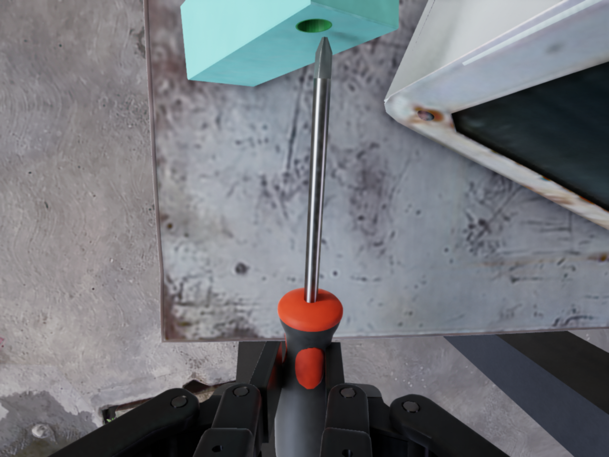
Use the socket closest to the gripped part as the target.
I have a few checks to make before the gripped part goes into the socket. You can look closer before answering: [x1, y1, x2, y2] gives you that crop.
[250, 10, 370, 130]
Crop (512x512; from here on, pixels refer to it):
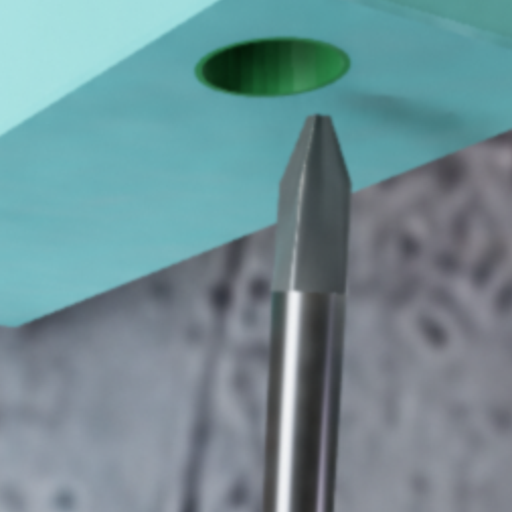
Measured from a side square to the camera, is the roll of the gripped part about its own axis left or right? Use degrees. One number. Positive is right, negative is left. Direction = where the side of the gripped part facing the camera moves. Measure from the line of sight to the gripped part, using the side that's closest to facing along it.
+24
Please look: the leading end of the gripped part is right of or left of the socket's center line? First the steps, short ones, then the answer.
Leading end at [318, 115], socket at [272, 68]
Gap along the axis ≈ 2.3 mm
Pushed straight in, it lands at [318, 81]
Its miss has a component of 45.2 px right
Scale that way ≈ 13.82 px/mm
Offset = 45.2 / 13.82 = 3.3 mm
Answer: right
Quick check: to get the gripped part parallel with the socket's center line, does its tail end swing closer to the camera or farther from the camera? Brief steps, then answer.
If it were straight, the gripped part would be seen about 72° from end-on
It's seen about 83° from end-on
Its tail end leans 83 - 72 = 11° farther from the camera, so its leading end points closer to the camera
Answer: closer
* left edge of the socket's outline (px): [201, 73]
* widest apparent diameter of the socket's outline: 142 px
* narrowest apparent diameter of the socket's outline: 54 px
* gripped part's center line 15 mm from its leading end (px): [307, 335]
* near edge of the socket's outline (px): [270, 40]
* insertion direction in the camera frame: [-0.04, -0.98, -0.19]
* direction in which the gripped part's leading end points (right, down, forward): [0.04, -0.93, -0.38]
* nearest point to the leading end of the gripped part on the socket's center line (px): [273, 103]
